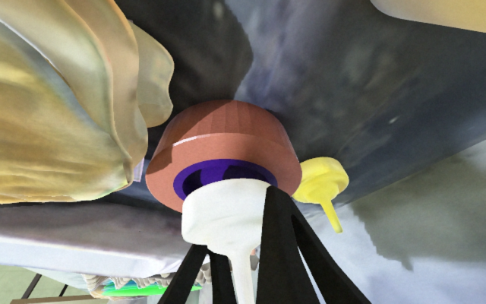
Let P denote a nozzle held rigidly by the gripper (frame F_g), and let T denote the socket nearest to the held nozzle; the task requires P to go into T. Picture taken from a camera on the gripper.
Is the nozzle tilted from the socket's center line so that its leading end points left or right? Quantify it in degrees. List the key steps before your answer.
Leading end at [232, 201]
30 mm back along its center line: [240, 260]
If it were straight, that would be at [233, 260]
The difference has a component of 7.3 px right
At about 2.08 px/mm, that's 7.3 / 2.08 = 3.5 mm
Its tail end leans asin(3.5 / 30) = 7° that way, so its leading end points left
So: 7° left
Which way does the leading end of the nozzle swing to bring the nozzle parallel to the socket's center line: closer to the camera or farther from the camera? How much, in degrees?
3° farther
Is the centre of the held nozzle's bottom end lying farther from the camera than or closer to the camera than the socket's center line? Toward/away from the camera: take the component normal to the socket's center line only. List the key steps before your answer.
Leading end at [232, 201], socket at [227, 191]
Gap along the axis ≈ 9.5 mm
Pushed straight in, it lands at [231, 187]
Its miss has a component of 3.4 px closer to the camera
Scale that way ≈ 0.78 px/mm
Offset = 3.4 / 0.78 = 4.4 mm
So: Closer
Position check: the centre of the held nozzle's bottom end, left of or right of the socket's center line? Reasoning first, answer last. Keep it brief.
Leading end at [232, 201], socket at [227, 191]
Gap along the axis ≈ 9.5 mm
Pushed straight in, it lands at [231, 187]
Its miss has a component of 4.1 px right
Scale that way ≈ 1.51 px/mm
Offset = 4.1 / 1.51 = 2.7 mm
So: Right
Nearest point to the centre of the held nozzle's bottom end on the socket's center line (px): [227, 204]
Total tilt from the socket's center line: 8°
